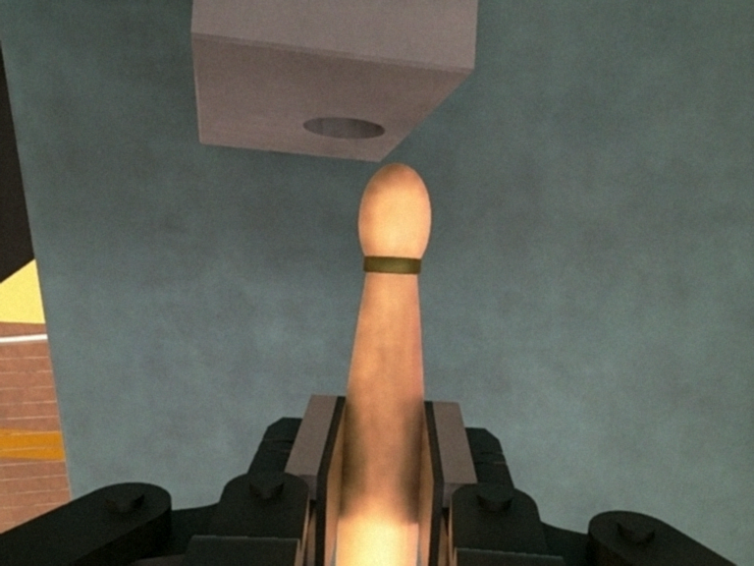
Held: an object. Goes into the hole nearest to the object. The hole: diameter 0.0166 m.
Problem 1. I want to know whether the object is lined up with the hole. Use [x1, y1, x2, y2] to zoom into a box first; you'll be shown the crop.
[230, 60, 630, 460]
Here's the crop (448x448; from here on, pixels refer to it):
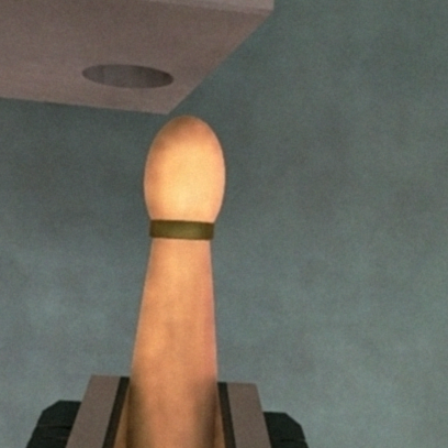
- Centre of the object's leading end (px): (187, 116)
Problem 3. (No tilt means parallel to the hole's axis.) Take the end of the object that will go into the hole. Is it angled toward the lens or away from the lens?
Toward the lens
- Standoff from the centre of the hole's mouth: 8.0 mm
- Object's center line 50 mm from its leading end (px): (171, 409)
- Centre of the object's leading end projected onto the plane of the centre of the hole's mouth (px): (190, 70)
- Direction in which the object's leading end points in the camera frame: [0.06, -1.00, -0.01]
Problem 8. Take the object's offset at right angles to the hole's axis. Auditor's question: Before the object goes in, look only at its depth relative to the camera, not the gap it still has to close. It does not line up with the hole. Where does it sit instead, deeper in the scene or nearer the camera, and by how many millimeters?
Nearer the camera, 7.5 mm
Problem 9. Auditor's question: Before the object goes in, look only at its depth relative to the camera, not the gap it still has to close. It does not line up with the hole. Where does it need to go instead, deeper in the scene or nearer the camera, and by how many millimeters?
Deeper in the scene, 7.5 mm
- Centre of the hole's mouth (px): (127, 77)
